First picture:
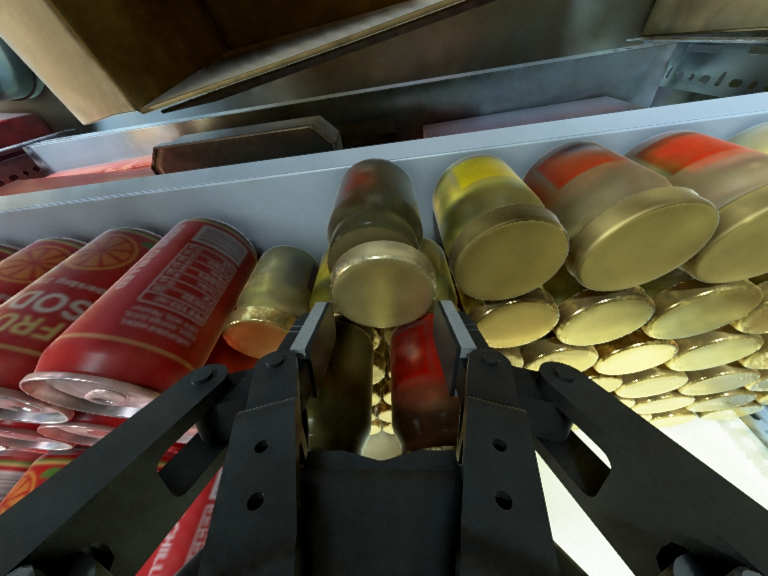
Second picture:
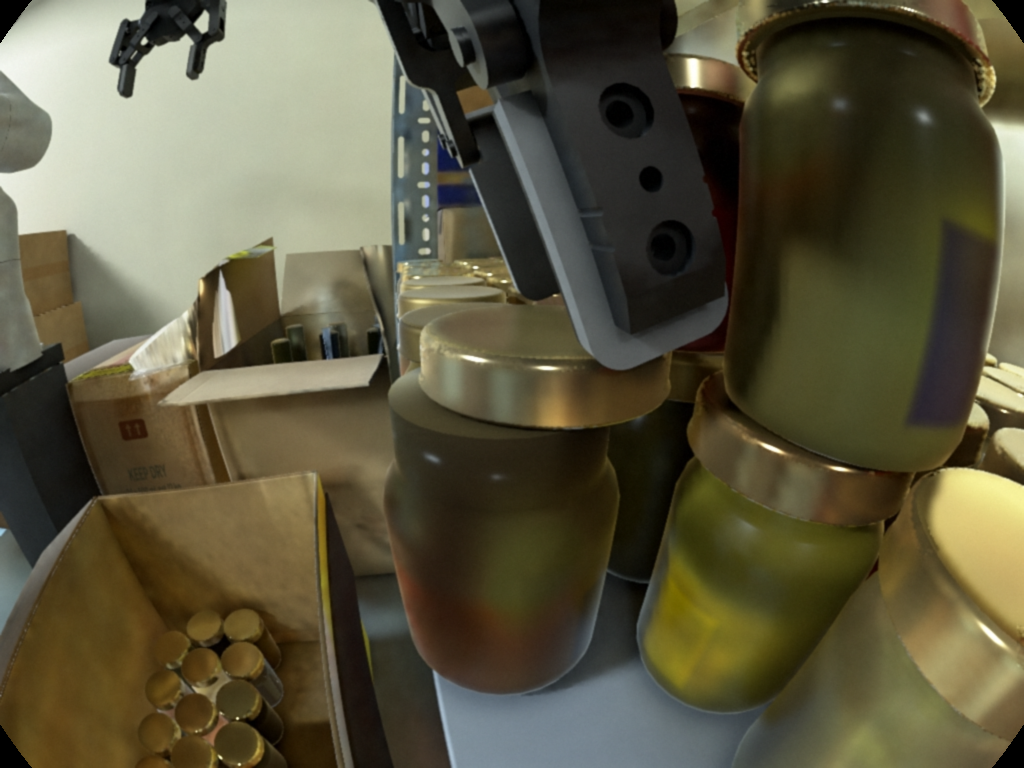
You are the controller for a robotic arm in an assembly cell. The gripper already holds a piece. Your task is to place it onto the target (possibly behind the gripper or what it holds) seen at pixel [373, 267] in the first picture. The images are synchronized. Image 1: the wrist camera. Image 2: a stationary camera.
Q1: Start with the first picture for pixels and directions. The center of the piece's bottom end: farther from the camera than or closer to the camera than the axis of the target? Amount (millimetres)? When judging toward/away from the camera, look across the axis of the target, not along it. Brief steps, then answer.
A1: The first picture: leading end at (383, 282), target at (373, 267)
The second picture: leading end at (544, 375), target at (500, 386)
Let g be the gap along the axis, d the offset away from the first picture's camera, and s the offset to the right in the first picture
s ≈ 4.6 mm
In the first picture it looks 7.3 mm out along the axis: 0.66 g + 0.75 d - 0.02 s = 7.3
In the second picture it looks 2.3 mm out along the axis: 0.94 g + 0.03 d + 0.35 s = 2.3
Solving: g = 0.4 mm, d = 9.5 mm
So: Farther, 9.5 mm
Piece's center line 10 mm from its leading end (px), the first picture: (383, 297)
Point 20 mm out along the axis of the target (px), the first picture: (372, 299)
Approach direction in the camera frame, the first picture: [0.00, -0.72, 0.69]
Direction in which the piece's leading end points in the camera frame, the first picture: [-0.01, -0.72, 0.70]
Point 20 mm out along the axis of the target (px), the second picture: (500, 282)
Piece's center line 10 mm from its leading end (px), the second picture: (546, 327)
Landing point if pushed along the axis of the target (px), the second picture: (544, 376)
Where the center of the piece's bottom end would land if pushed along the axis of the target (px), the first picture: (383, 281)
